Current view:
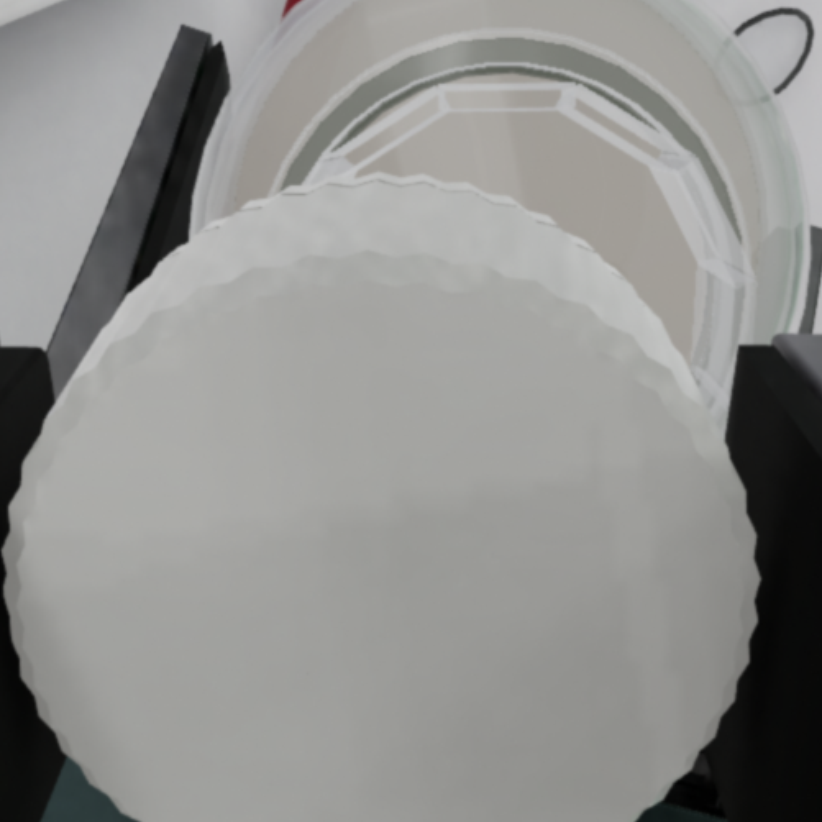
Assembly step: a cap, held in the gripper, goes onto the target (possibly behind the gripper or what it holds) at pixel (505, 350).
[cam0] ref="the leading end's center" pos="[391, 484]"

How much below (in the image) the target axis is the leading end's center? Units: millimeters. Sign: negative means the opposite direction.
+7.5
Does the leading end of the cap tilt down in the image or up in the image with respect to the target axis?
Up
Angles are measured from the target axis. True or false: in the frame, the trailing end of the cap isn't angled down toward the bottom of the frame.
False
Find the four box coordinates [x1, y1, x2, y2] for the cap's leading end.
[86, 169, 691, 728]
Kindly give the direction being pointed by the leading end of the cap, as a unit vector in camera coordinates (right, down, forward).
[-0.02, -0.51, 0.86]
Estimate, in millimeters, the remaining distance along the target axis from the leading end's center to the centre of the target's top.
Hard to tell when looking along the axis: probably 0 to 11 mm. A look from the side would settle it.
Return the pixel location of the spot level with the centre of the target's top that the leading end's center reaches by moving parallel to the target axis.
[397, 459]
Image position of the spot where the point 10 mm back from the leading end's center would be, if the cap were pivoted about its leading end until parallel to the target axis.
[378, 533]
